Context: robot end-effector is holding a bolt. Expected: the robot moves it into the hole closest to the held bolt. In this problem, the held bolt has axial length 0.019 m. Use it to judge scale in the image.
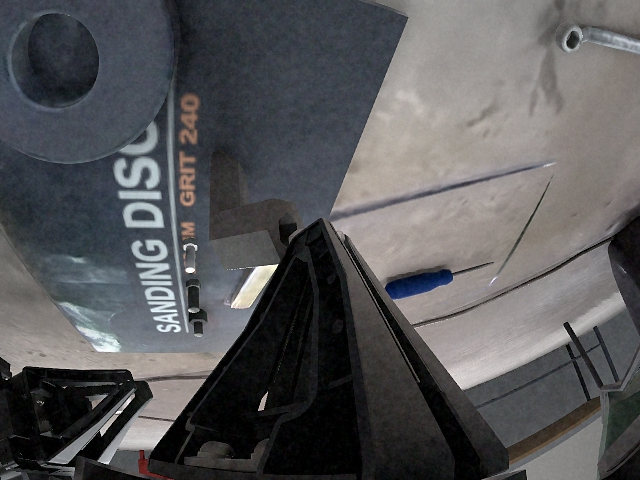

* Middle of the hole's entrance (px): x=288, y=231
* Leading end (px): x=297, y=244
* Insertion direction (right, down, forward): [-0.88, 0.13, 0.46]
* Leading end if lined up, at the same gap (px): x=297, y=229
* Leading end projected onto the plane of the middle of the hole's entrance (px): x=287, y=245
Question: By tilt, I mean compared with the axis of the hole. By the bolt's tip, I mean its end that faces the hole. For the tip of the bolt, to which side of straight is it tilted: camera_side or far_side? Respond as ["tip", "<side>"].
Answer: ["tip", "far_side"]
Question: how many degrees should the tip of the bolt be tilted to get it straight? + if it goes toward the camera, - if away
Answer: +15°
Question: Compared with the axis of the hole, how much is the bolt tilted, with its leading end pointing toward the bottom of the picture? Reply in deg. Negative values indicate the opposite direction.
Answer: 0
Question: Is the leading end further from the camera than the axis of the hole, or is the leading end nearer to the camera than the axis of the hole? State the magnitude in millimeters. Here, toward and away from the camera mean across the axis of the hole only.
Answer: Nearer, 2.2 mm
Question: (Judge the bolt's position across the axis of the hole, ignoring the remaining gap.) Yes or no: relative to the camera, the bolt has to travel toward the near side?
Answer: No
